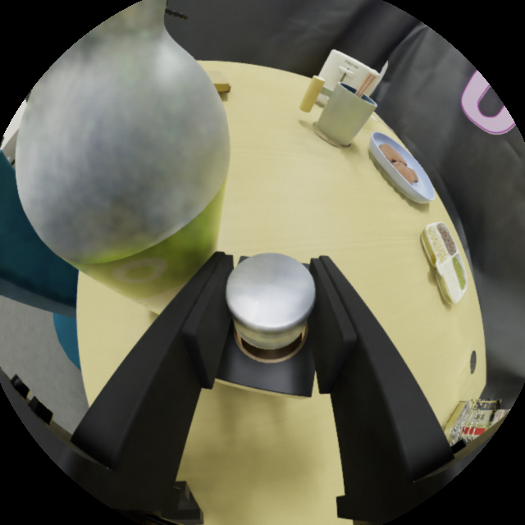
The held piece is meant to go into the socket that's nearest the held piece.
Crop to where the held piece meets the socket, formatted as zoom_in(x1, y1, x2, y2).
zoom_in(200, 250, 340, 390)
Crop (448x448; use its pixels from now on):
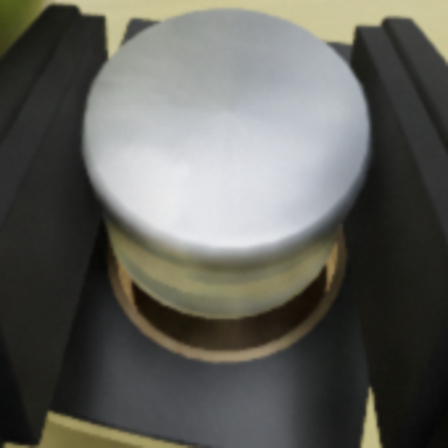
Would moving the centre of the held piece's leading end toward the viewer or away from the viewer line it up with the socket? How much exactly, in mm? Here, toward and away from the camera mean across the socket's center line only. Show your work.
Leading end at [222, 210], socket at [226, 245]
Gap along the axis ≈ 15.8 mm
Pushed straight in, it lands at [226, 255]
Its miss has a component of 10.4 px toward the viewer
Scale that way ≈ 6.22 px/mm
Offset = 10.4 / 6.22 = 1.7 mm
=> 1.7 mm away
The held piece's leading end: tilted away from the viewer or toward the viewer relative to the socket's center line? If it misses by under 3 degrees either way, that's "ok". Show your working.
If it were straight, the held piece would be seen about 25° from end-on
It's seen about 25° from end-on
Its rear end leans 25 - 25 = 0°
=> ok
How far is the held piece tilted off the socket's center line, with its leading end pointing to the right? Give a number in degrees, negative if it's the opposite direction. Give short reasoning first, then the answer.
Leading end at [222, 210]
20 mm back along its center line: [227, 125]
If it were straight, that would be at [215, 123]
The difference has a component of 12.0 px to the right
At about 10.15 px/mm, that's 12.0 / 10.15 = 1.2 mm
Its rear end leans asin(1.2 / 20) = 3° that way, so its leading end points to the left
=> -3
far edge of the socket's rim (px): [218, 151]
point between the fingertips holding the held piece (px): [227, 104]
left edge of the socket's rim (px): [116, 252]
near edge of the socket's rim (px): [235, 351]
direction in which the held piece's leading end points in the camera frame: [0.01, 0.64, 0.77]
